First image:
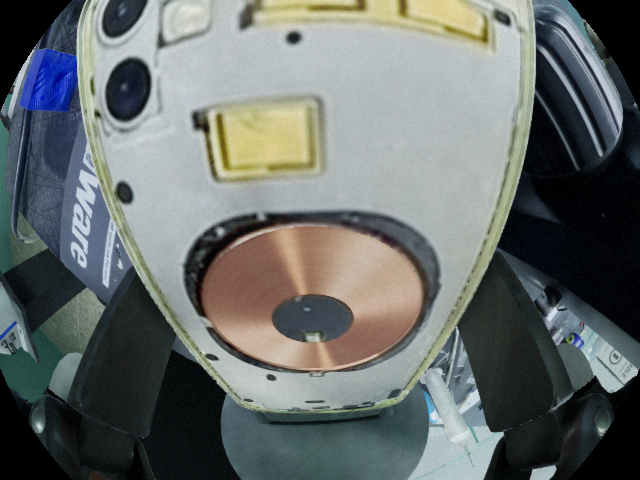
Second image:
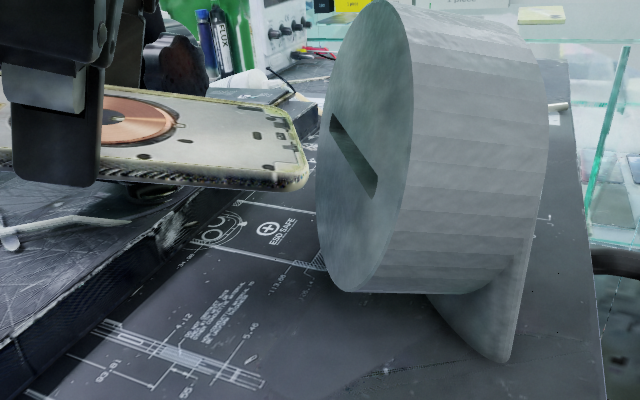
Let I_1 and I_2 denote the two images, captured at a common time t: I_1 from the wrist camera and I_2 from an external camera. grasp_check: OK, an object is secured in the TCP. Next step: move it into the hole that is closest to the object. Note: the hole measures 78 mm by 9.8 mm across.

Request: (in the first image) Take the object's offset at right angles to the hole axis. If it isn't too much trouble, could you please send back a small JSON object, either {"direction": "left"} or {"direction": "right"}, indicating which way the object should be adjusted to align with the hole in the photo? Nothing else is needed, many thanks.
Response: {"direction": "right"}
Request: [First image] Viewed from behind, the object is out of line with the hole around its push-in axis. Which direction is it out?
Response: Clockwise
